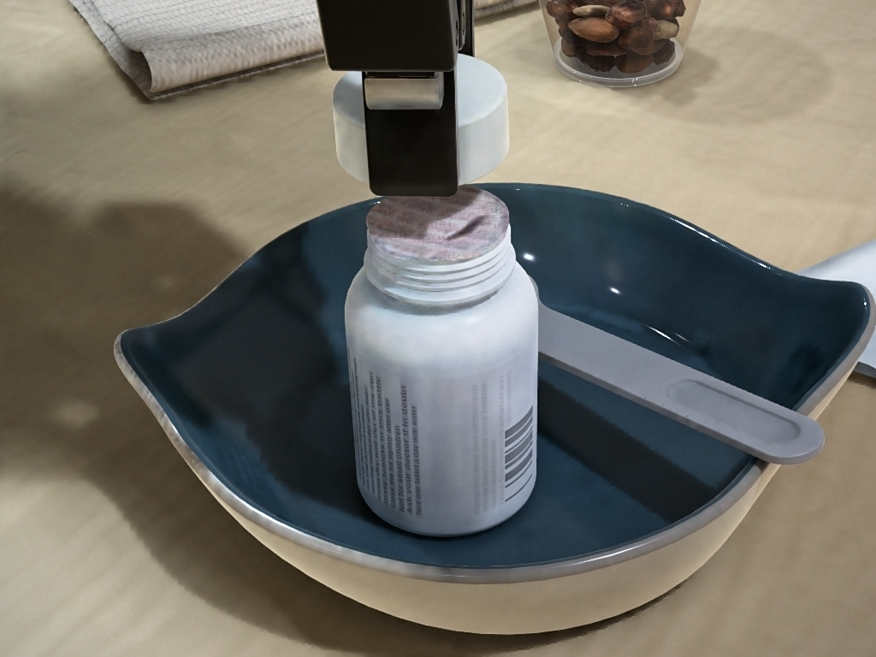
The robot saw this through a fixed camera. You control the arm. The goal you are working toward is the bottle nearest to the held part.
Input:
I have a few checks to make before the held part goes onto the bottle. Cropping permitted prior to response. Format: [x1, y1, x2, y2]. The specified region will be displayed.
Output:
[310, 70, 580, 340]
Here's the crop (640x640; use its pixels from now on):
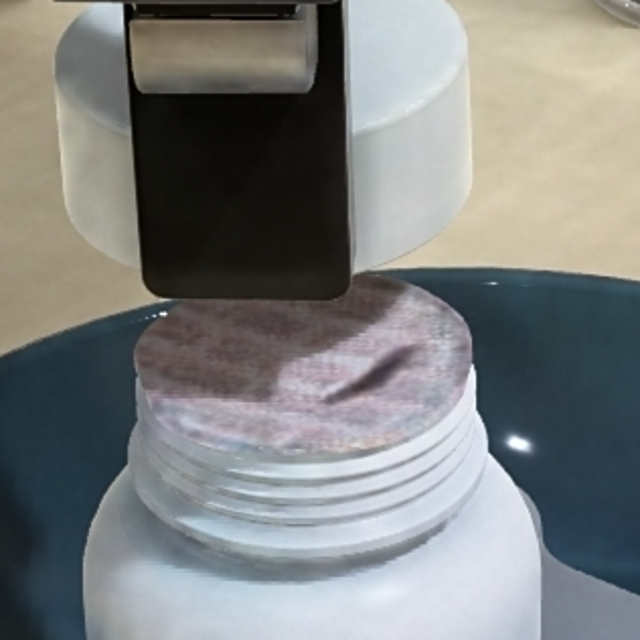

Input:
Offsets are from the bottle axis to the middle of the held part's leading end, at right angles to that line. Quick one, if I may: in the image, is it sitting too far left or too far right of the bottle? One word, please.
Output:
left

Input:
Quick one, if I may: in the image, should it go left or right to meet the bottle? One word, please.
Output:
right

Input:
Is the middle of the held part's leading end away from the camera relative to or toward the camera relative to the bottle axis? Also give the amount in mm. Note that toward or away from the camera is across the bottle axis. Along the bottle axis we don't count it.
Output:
16 mm away

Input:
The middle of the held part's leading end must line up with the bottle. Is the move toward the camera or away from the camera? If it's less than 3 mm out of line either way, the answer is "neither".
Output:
toward

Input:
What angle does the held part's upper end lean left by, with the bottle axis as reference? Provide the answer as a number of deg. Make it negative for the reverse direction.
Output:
1

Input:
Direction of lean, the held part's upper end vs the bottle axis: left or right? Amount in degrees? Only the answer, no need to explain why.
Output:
1° left
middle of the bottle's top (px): (301,354)
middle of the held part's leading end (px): (268,184)
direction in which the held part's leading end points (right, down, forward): [0.05, 0.81, 0.59]
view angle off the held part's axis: 61°
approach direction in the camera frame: [0.03, 0.81, 0.59]
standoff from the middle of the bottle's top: 12 mm
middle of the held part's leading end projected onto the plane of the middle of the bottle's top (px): (272,277)
